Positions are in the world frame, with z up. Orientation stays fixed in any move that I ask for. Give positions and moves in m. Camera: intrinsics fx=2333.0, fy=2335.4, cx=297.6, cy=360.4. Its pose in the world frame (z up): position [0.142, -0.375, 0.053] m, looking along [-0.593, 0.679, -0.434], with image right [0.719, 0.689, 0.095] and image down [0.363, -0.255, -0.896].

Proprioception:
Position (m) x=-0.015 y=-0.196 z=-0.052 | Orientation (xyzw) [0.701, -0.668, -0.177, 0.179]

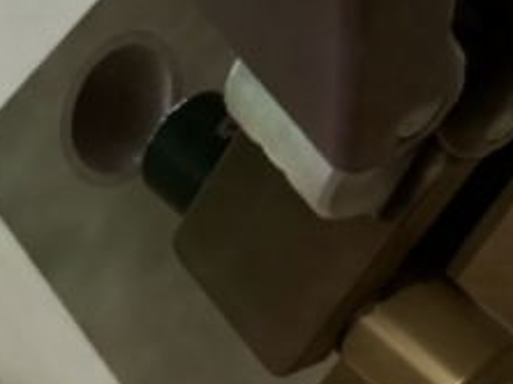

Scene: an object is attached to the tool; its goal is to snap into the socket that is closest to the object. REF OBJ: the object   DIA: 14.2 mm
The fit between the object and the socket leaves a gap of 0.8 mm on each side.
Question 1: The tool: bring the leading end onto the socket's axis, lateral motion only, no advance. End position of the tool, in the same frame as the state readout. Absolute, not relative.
x=-0.015 y=-0.196 z=-0.052

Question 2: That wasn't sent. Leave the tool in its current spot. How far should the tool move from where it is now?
x=0.000 y=0.000 z=0.000
